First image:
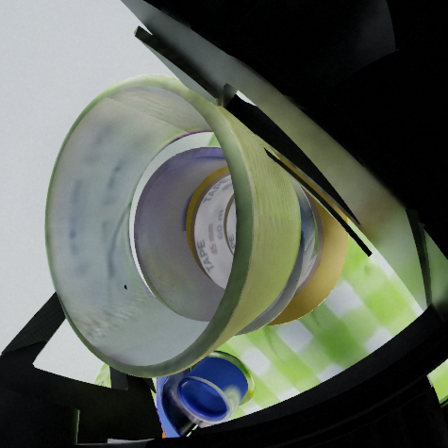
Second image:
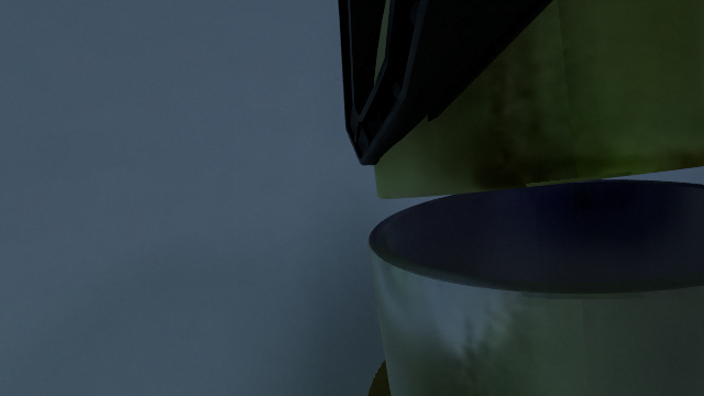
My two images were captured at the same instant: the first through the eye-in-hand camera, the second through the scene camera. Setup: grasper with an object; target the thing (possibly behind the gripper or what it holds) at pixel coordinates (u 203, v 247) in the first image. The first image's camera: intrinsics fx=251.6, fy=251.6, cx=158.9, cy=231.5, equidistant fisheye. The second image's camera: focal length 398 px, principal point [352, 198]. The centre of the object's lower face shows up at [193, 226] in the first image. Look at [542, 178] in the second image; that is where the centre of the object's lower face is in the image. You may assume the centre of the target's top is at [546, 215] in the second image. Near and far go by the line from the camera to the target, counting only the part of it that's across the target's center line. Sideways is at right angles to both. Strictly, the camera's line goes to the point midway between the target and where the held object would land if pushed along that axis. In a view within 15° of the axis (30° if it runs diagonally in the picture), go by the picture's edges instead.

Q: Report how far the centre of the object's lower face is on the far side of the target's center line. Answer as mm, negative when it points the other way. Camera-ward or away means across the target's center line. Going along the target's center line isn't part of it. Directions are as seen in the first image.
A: -3.4

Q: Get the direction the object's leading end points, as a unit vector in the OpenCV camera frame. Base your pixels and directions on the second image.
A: [0.13, 0.99, 0.02]

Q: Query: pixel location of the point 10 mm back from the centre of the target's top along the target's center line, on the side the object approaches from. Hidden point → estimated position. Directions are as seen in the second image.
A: [543, 173]

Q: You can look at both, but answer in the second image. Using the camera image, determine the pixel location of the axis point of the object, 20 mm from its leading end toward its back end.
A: [533, 98]

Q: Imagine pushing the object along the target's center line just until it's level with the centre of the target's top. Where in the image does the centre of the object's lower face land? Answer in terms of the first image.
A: [202, 224]

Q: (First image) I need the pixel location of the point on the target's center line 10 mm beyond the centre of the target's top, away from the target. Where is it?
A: [190, 252]

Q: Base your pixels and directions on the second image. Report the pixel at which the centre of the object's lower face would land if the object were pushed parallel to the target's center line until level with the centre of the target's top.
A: [544, 205]

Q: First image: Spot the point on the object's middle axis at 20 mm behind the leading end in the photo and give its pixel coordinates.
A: [159, 226]

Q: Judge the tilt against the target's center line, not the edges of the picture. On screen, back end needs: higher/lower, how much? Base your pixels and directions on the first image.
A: Lower, 9°

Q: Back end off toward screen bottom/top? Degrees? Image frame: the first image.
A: Toward screen top, 9°

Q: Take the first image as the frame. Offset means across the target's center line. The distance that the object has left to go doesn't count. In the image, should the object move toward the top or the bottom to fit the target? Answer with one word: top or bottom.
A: bottom

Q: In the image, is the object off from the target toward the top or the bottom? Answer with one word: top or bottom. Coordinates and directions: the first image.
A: top

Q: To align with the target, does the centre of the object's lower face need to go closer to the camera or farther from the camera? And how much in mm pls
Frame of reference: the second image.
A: 9.9 mm closer

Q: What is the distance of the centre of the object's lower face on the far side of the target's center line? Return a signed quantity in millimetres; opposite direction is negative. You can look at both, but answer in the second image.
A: 9.9
